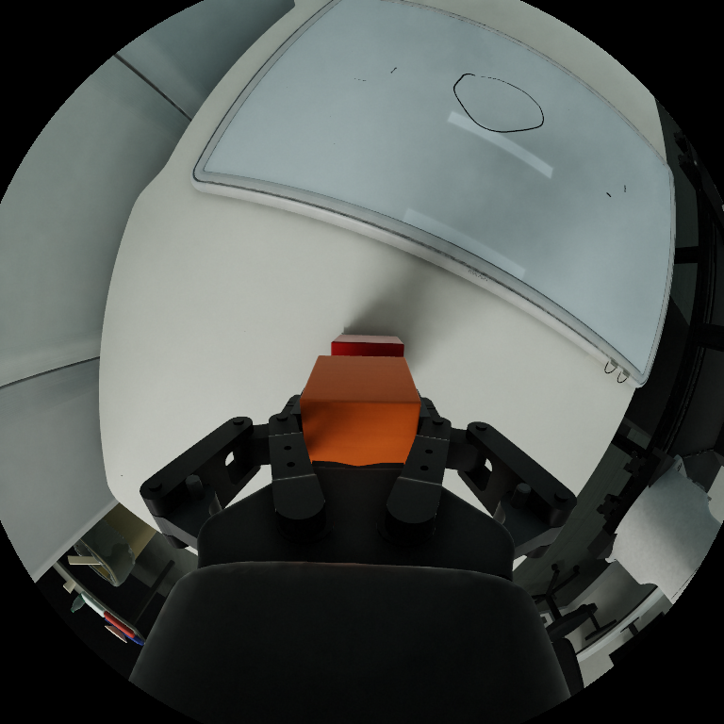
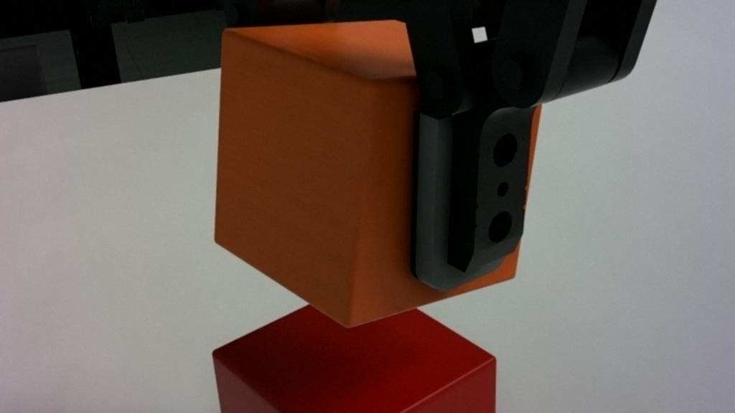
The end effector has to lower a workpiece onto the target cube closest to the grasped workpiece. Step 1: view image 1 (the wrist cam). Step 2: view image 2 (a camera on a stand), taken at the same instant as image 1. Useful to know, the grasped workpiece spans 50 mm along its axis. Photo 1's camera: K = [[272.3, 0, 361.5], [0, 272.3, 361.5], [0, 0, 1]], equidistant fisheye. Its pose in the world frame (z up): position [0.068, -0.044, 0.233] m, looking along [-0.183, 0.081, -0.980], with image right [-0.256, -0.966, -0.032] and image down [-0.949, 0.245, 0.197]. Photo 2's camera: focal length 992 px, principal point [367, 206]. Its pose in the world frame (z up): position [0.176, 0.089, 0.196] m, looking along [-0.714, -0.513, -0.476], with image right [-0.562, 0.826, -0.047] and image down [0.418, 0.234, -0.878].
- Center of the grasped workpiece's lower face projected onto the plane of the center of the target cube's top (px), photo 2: [368, 352]
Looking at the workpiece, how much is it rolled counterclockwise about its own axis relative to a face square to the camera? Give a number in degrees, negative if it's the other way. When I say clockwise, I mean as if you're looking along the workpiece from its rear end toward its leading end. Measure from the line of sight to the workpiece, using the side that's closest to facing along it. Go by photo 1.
+1
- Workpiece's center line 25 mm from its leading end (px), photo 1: [360, 417]
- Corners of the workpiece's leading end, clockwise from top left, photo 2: [211, 243], [375, 209], [517, 280], [346, 331]
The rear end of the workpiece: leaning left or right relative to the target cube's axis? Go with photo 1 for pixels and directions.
Right
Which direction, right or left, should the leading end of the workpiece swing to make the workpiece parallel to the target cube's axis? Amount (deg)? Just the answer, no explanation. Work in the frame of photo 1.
Right, 2°
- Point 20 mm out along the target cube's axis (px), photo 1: [365, 386]
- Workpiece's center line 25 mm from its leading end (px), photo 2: [373, 157]
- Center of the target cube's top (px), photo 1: [366, 378]
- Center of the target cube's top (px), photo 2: [351, 352]
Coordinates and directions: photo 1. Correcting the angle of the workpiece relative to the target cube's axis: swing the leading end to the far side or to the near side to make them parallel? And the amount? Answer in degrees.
Far side, 11°
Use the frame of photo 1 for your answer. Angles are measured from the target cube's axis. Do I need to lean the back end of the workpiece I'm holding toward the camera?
Yes.
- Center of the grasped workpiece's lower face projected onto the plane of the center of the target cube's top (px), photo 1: [362, 382]
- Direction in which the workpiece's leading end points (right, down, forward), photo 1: [0.01, -0.39, 0.92]
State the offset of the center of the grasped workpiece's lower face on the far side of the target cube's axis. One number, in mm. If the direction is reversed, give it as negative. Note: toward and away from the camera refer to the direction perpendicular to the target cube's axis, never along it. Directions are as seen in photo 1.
+3.1
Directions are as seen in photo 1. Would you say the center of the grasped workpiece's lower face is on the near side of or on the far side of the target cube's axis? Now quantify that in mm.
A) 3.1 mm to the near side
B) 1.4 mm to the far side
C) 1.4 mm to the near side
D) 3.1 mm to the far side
D
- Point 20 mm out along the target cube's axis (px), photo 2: [347, 283]
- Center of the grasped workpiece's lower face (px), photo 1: [361, 393]
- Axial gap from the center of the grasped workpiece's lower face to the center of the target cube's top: 25.8 mm
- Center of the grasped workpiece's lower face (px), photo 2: [363, 261]
